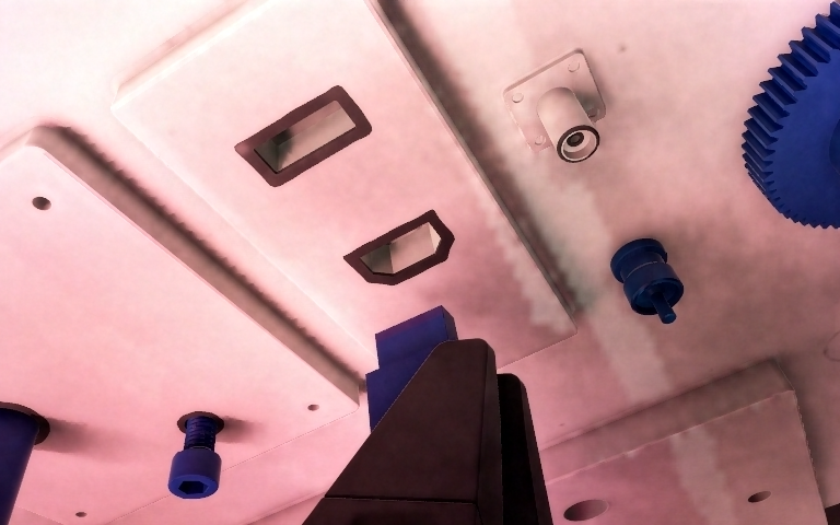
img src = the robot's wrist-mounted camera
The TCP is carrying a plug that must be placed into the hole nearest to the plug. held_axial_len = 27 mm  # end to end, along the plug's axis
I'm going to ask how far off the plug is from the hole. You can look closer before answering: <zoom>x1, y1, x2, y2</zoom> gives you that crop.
<zoom>300, 150, 530, 380</zoom>
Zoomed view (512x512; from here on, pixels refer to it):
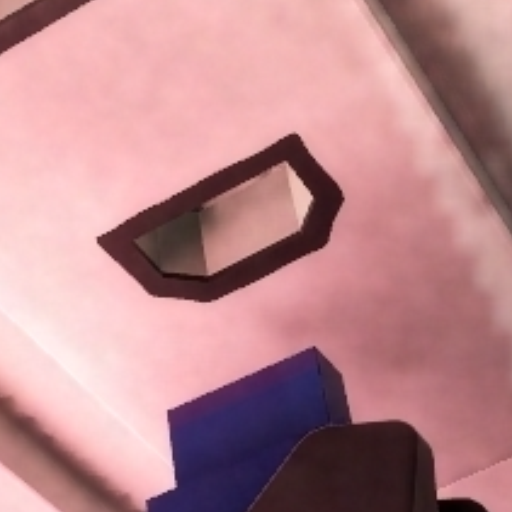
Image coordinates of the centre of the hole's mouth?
[231, 231]
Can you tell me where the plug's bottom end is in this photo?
[259, 397]
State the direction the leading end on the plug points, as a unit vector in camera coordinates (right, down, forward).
[-0.13, -0.75, 0.65]
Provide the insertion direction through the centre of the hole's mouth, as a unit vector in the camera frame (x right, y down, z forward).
[-0.14, -0.68, 0.72]
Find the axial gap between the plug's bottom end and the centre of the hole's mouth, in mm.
16 mm
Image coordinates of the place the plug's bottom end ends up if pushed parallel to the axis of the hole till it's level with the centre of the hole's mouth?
[239, 287]
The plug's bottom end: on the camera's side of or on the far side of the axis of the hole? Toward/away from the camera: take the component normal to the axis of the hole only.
Far side
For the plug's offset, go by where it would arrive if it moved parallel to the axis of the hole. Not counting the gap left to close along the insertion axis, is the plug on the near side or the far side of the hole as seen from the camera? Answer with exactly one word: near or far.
far
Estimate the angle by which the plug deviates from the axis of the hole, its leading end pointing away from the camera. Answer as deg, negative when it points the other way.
-5
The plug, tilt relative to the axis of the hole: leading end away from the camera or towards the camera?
Towards
